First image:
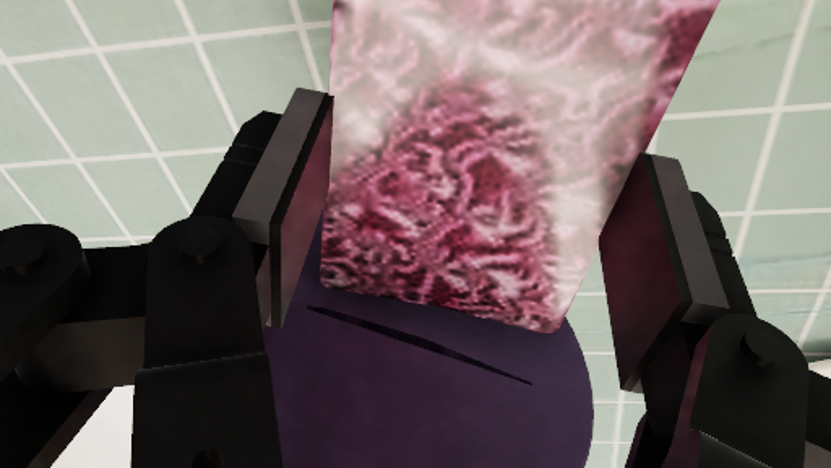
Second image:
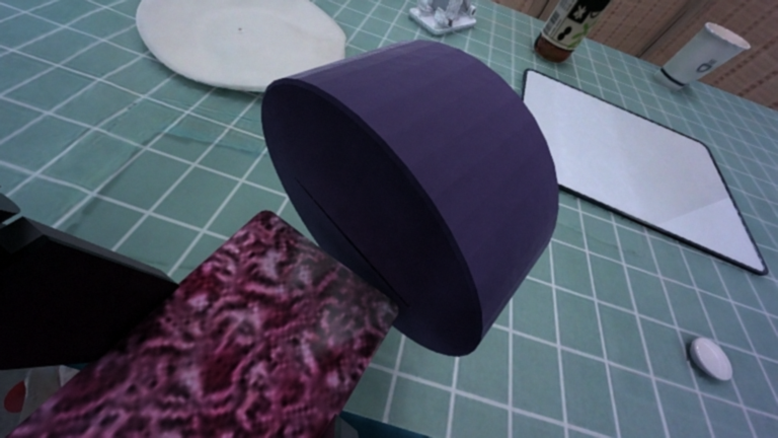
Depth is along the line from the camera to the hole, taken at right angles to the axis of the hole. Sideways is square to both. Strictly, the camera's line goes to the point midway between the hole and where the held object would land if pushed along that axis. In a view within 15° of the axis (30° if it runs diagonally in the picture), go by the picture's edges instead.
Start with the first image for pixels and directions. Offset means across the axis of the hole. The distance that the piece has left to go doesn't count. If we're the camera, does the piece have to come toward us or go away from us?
toward us

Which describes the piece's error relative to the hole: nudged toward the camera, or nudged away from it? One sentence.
It's nudged away from the camera.

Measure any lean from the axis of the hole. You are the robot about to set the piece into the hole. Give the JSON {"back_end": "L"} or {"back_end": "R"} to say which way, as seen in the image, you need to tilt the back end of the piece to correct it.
{"back_end": "R"}

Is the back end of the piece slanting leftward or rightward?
It slants leftward.

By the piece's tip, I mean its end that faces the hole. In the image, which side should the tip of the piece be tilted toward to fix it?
Left
